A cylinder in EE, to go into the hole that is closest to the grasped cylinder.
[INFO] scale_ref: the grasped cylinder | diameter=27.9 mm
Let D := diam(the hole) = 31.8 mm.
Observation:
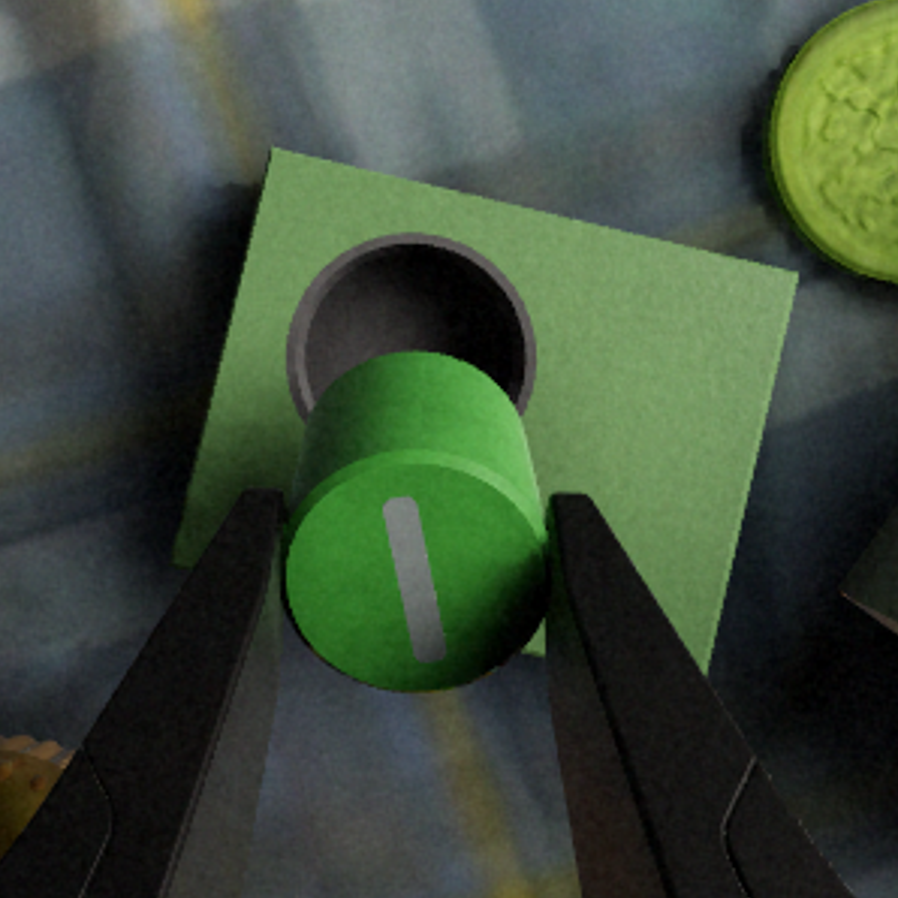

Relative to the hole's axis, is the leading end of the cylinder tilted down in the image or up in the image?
up
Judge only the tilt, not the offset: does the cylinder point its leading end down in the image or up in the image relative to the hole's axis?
up
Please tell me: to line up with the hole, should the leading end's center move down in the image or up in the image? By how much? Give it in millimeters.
11.9 mm up
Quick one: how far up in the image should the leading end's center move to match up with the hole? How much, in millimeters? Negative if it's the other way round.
11.9
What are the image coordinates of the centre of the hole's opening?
(411, 357)
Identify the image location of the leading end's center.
(413, 454)
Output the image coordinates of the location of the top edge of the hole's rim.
(411, 243)
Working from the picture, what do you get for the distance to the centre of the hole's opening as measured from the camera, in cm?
16.1 cm
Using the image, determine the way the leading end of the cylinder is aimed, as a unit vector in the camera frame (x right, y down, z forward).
[0.02, -0.31, 0.95]
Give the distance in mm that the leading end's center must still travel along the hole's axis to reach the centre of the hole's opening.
Unclear from nearly end-on: probably 12 to 29 mm. A side view would settle it.
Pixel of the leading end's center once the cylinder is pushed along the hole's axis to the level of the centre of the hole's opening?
(410, 443)
